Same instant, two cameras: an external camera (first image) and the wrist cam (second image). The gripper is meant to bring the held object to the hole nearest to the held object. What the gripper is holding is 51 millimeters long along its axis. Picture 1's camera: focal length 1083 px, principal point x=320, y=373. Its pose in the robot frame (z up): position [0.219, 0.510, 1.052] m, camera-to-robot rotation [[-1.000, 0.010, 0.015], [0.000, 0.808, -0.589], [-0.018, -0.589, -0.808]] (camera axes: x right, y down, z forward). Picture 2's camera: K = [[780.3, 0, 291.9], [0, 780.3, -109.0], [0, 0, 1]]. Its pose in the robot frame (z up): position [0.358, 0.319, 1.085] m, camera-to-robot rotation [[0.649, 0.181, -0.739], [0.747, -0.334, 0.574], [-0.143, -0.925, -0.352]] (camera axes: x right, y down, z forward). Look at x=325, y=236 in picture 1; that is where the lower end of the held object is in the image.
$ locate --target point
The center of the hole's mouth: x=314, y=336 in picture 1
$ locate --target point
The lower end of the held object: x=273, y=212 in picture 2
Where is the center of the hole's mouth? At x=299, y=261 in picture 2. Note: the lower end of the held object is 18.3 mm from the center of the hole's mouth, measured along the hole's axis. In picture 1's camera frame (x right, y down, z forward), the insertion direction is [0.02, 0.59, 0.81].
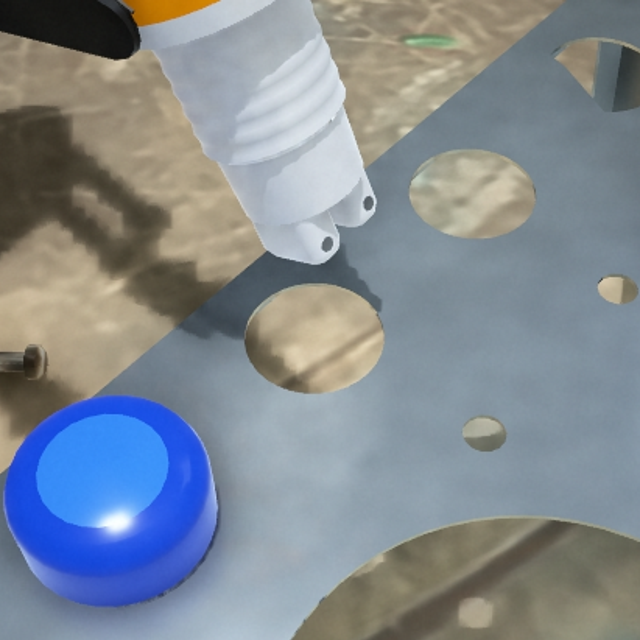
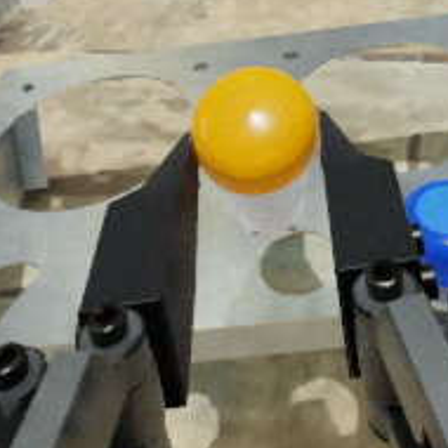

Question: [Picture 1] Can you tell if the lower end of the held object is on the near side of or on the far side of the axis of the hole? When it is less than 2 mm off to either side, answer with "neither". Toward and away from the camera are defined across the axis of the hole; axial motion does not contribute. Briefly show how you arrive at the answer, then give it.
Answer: Picture 1: lower end at x=325, y=236, hole at x=314, y=336
Picture 2: lower end at x=273, y=212, hole at x=299, y=261
Let g be the gap along the axis, d the offset away from picture 1's camera, and s the offset to the right in picture 1
s ≈ 2.1 mm
In picture 1 it looks 14.2 mm out along the axis: 0.62 g + 0.79 d - 0.01 s = 14.2
In picture 2 it looks 12.5 mm out along the axis: 0.7 g - 0.41 d + 0.59 s = 12.5
Solving: g = 18.2 mm, d = 3.7 mm
So: Far side

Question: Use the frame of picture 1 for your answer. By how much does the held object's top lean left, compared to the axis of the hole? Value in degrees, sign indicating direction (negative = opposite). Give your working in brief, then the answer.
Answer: Lower end at x=325, y=236
30 mm back along its center line: x=241, y=47
If it were straight, that would be at x=322, y=63
The difference has a component of 81.8 px left
At about 8.14 px/mm, that's 81.8 / 8.14 = 10.0 mm
Its top leans asin(10.0 / 30) = 19° that way, so its lower end points right
So: 19

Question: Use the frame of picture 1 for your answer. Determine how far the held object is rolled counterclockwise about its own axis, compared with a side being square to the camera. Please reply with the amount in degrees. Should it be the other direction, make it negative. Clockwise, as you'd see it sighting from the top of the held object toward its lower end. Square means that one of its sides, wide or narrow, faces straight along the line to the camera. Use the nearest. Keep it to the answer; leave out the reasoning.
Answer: 36

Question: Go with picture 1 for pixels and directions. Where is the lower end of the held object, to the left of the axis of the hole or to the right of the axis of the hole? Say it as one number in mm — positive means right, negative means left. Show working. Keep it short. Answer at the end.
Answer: Lower end at x=325, y=236, hole at x=314, y=336
Gap along the axis ≈ 18.3 mm
Pushed straight in, it lands at x=327, y=317
Its miss has a component of 13.8 px right
Scale that way ≈ 6.45 px/mm
Offset = 13.8 / 6.45 = 2.1 mm
So: 2.1

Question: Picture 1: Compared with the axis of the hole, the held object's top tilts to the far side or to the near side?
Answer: Far side

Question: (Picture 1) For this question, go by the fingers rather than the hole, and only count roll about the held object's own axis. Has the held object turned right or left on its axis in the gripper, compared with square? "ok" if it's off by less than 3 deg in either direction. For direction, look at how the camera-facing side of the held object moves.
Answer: ok
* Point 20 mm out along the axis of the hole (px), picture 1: x=310, y=247
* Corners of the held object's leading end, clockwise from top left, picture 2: x=245, y=194, x=297, y=188, x=302, y=231, x=247, y=238
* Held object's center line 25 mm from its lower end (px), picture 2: x=263, y=168
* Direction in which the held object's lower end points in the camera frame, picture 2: [0.08, 0.71, 0.70]
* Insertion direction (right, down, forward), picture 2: [0.14, 0.92, 0.35]
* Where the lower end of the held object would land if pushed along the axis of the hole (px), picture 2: x=283, y=266

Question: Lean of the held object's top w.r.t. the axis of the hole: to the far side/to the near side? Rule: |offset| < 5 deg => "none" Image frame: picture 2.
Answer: Near side

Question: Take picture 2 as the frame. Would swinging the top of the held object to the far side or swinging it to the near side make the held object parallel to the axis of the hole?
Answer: Far side
